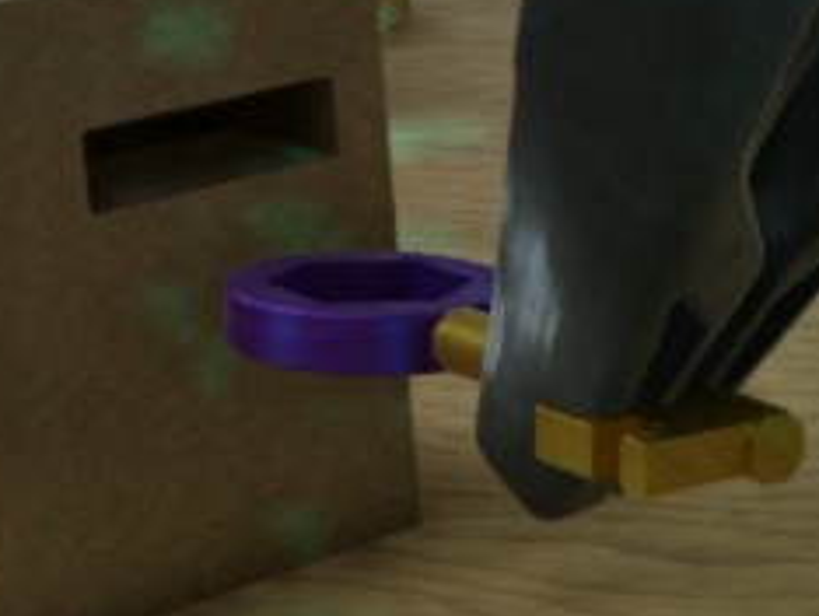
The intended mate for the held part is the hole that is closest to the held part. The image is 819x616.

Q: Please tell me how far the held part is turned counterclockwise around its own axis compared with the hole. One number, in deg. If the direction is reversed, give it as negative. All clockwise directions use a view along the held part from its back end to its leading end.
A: -7

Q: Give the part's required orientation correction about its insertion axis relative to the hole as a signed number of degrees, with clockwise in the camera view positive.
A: -7°

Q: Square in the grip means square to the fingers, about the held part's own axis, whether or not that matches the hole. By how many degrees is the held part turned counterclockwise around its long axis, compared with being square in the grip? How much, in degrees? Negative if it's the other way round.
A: -7

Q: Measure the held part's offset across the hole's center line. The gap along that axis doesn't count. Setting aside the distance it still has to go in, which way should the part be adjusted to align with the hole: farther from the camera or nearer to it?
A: Nearer

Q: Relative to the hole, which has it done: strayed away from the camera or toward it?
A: away

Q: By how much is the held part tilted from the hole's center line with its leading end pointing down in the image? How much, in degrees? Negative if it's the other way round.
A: +1
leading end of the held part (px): (290, 282)
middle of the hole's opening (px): (214, 143)
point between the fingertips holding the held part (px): (561, 402)
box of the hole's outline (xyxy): [81, 75, 338, 216]
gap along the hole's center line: 12.6 mm
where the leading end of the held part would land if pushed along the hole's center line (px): (209, 252)
